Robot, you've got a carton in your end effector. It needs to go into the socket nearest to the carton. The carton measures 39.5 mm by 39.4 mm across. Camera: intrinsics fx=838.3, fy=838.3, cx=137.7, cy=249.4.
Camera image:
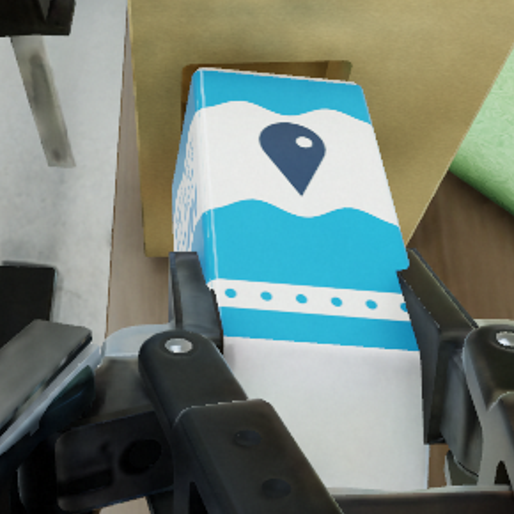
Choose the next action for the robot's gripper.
Swing the carton's rear end 14.7° away from the camera, pivoting on its leading end. Twist it 7.8° counterclockwise, as seen from its rear end. Shift the carton 4.6 mm away from the camera. Then guide it straight in.

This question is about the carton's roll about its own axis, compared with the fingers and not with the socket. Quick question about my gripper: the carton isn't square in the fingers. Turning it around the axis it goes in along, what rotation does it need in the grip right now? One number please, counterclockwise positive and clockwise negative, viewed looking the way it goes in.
6.5°

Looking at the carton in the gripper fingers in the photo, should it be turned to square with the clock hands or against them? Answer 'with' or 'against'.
against

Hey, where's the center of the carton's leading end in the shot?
[260, 135]

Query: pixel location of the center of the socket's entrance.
[260, 113]

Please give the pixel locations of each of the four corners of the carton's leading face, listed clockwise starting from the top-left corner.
[194, 63], [360, 78], [317, 197], [172, 186]

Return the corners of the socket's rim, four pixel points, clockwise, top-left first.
[181, 64], [354, 60], [326, 155], [180, 158]

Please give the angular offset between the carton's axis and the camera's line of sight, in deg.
41.1

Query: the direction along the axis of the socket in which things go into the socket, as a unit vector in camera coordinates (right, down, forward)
[0.00, -0.89, 0.45]

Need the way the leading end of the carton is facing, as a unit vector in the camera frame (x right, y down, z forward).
[0.01, -0.75, 0.67]

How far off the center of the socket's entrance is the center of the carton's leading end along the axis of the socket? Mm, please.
9.8 mm

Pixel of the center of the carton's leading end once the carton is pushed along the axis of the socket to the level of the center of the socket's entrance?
[257, 103]

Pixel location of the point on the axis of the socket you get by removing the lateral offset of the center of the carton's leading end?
[262, 145]
